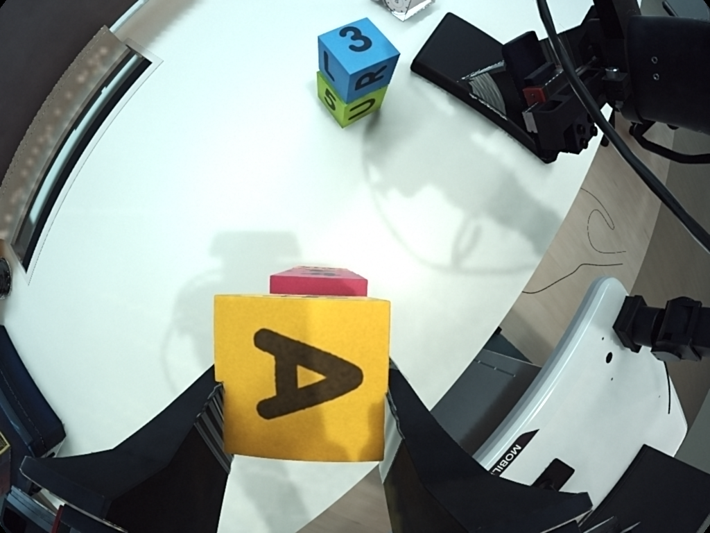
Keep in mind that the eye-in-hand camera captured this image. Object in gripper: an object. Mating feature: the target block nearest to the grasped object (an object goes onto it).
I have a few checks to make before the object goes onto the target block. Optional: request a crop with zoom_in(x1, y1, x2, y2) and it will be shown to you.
zoom_in(200, 230, 430, 460)
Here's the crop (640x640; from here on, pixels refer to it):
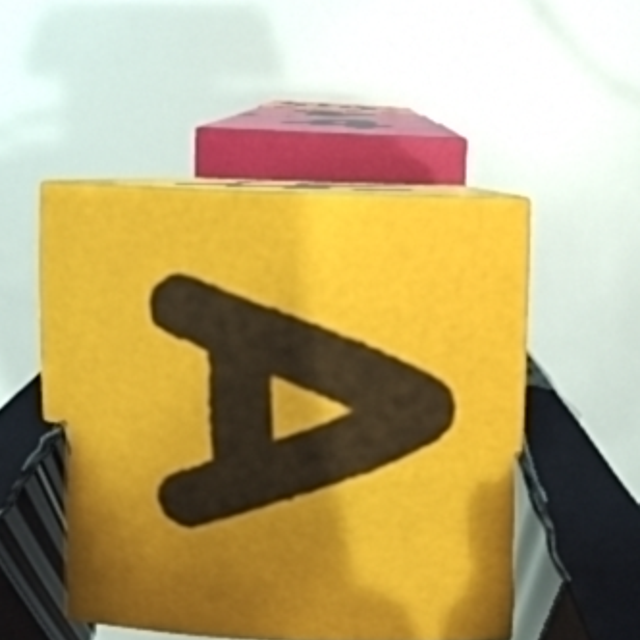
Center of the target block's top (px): [326, 268]
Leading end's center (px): [312, 337]
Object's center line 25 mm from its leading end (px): [298, 375]
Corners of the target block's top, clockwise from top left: [193, 125], [469, 137], [456, 398], [193, 388]
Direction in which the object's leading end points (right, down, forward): [-0.07, 0.08, 0.99]
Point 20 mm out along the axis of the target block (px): [321, 296]
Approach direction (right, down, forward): [-0.08, -0.03, 1.00]
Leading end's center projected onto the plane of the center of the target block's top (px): [319, 297]
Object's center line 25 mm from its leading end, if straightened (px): [301, 395]
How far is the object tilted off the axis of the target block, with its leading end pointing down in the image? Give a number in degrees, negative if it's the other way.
6
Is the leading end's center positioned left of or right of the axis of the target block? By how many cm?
0.14 cm left
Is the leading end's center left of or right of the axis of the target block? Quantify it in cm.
0.14 cm left
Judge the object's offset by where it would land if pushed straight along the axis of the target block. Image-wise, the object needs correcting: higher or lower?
Higher
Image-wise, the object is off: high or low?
Low
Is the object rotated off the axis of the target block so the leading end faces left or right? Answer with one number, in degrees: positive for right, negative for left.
1
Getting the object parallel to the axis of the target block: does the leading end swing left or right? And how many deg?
1° left
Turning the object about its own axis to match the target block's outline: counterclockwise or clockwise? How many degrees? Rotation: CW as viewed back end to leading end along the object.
1° clockwise
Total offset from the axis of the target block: 0.57 cm
